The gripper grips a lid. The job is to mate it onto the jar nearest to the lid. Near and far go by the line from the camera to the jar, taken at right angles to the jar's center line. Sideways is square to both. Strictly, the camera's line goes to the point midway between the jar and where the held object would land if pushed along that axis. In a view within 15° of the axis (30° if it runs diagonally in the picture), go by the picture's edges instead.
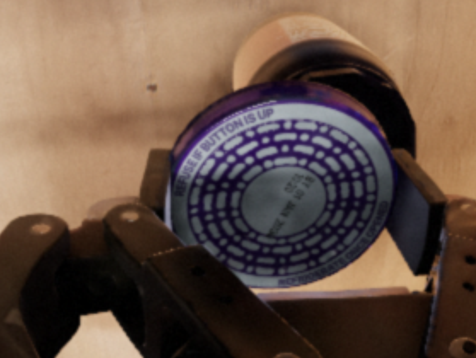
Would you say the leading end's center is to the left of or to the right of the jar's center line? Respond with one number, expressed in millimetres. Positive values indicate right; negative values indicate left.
-21.1
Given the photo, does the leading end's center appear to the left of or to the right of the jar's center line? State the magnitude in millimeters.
left, 21.1 mm
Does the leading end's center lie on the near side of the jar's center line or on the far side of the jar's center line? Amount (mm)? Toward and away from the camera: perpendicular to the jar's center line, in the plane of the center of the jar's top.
near side, 13.0 mm
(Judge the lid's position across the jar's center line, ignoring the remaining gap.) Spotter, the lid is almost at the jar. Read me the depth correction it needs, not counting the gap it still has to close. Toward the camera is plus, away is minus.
-13.0 mm
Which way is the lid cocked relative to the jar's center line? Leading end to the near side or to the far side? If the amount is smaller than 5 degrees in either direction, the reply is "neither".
near side
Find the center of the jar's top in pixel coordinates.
(338, 154)
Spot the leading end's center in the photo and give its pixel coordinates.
(280, 186)
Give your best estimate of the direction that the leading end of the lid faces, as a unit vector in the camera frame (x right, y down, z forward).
[-0.01, -0.48, 0.88]
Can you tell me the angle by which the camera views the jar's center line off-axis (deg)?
25 degrees
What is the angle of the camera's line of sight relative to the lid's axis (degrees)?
35 degrees
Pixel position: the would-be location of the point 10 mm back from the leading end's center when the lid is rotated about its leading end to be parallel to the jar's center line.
(283, 202)
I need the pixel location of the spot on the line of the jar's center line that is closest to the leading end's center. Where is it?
(360, 198)
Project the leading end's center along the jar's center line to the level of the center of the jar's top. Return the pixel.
(270, 143)
